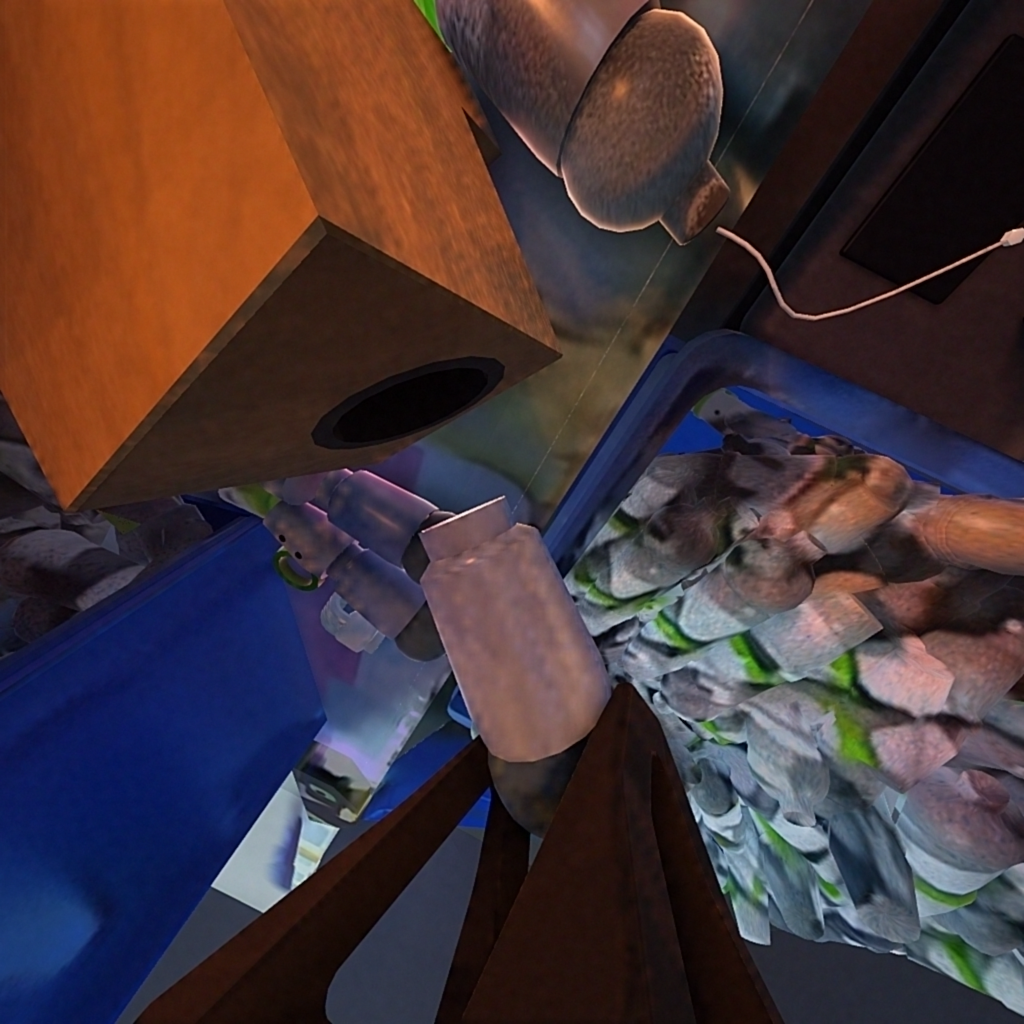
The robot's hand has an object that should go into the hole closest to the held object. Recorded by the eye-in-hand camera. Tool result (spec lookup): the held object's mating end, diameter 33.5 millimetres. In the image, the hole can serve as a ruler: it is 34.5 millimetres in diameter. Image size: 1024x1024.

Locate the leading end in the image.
(462, 514)
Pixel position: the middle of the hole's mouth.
(414, 409)
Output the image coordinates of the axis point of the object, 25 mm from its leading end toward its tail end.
(504, 609)
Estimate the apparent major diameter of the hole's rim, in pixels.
165
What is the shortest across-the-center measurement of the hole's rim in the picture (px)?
50
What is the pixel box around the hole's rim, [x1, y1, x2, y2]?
[332, 367, 487, 442]
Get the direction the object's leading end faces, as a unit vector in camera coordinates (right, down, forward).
[-0.39, -0.92, -0.07]
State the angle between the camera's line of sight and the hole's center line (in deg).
74
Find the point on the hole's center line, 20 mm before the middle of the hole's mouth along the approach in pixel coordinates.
(452, 495)
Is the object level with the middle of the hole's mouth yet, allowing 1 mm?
No
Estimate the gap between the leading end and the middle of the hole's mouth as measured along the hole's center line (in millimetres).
24.8
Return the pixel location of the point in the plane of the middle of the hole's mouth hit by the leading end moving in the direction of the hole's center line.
(419, 416)
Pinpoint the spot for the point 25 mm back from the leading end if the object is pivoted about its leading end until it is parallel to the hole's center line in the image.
(504, 609)
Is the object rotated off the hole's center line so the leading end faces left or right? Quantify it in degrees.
0°
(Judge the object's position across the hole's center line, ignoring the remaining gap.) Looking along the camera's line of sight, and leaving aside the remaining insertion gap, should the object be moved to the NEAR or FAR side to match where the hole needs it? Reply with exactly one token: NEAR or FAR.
NEAR
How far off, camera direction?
6.6 mm too far from the camera.
